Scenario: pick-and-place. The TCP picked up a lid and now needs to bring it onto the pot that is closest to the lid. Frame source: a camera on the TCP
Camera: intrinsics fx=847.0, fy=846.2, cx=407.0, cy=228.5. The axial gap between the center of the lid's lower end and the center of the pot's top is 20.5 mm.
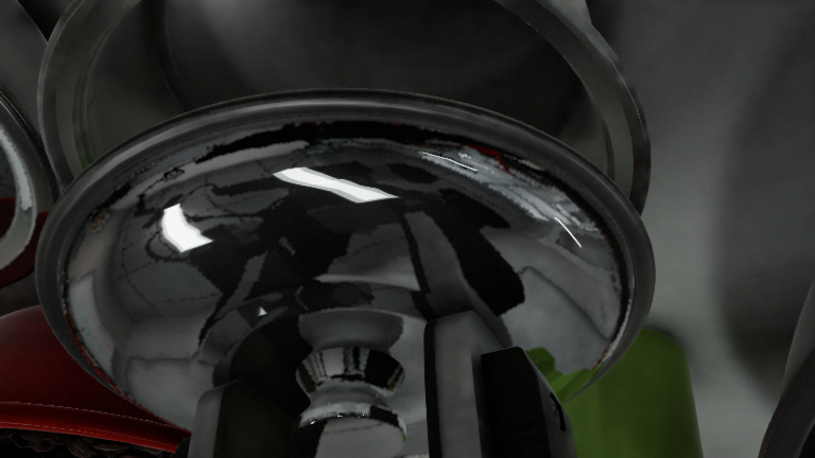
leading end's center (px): (351, 311)
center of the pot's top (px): (342, 189)
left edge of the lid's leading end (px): (41, 289)
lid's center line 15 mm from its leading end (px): (349, 395)
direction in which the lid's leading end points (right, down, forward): [-0.02, -0.77, 0.64]
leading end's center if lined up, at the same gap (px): (324, 285)
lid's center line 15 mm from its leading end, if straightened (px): (338, 394)
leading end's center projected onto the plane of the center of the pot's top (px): (366, 216)
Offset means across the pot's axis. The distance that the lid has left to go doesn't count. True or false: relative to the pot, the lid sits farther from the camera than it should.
True
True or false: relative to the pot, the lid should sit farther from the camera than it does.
False
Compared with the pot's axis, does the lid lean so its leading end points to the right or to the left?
left
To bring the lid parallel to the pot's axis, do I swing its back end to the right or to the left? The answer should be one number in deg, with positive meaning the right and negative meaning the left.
-6
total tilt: 6°
